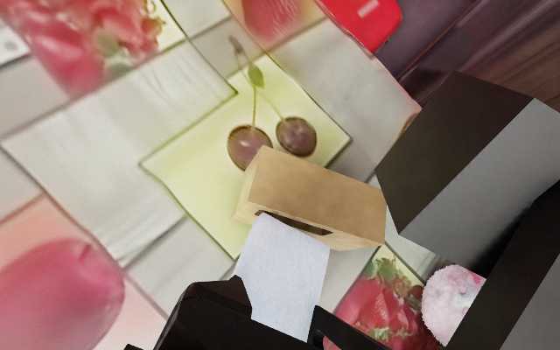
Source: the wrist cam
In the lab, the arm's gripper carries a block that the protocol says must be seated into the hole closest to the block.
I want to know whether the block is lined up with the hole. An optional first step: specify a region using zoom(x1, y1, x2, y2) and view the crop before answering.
zoom(230, 160, 420, 350)
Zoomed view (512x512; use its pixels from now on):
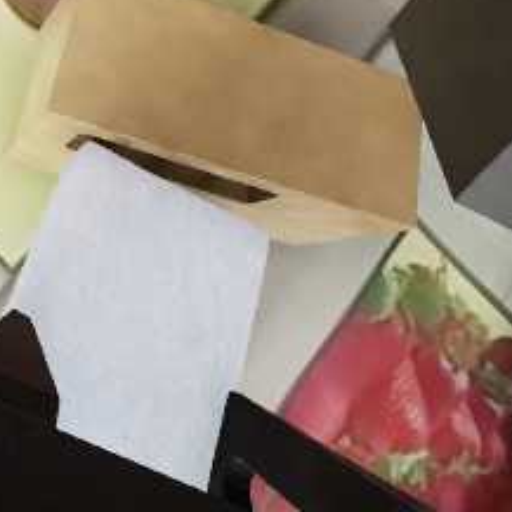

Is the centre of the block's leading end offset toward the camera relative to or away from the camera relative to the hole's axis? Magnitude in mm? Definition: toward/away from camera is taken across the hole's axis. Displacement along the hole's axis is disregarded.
Can't tell exactly from this view: somewhere between 2 mm toward and 8 mm away. A closer look or another angle would help.

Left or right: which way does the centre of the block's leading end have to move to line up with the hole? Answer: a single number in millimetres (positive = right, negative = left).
-1

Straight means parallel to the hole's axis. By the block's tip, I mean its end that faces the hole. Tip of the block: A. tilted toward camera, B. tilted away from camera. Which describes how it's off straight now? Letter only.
B

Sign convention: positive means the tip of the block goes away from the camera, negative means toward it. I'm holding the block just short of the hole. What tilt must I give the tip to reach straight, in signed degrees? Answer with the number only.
-13

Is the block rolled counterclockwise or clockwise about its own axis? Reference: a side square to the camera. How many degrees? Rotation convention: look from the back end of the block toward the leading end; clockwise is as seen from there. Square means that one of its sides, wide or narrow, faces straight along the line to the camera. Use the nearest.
Clockwise, 20°

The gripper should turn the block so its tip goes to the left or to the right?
So the tip goes to the left.

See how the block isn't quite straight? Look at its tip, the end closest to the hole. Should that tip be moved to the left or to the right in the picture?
Left
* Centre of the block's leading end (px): (168, 195)
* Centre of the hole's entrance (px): (171, 171)
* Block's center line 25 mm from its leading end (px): (138, 293)
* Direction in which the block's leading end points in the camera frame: [0.30, -0.75, 0.58]
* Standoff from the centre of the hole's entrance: 6 mm
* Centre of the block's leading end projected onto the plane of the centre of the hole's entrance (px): (173, 171)
